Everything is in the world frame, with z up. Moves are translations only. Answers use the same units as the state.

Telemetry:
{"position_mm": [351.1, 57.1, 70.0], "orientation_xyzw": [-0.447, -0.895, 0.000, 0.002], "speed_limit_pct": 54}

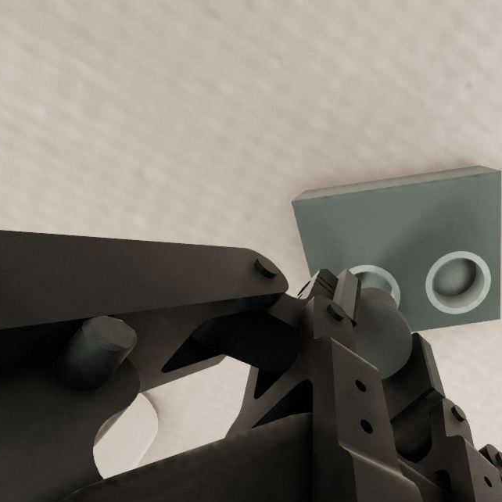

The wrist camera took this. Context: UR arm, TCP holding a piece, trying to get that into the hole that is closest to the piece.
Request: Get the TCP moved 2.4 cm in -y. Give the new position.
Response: [351.1, 33.1, 70.0]
